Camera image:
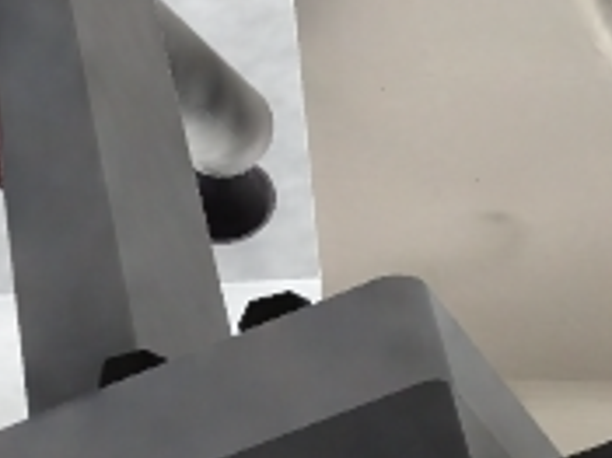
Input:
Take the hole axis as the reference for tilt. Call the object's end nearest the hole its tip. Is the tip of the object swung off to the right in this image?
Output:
Yes.

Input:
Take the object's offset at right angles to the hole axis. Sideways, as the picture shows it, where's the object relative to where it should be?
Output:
Too far right

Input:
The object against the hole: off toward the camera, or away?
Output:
toward the camera

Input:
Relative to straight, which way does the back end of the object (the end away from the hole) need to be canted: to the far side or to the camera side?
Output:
Far side

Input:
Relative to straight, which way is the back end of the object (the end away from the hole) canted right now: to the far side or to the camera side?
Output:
Camera side
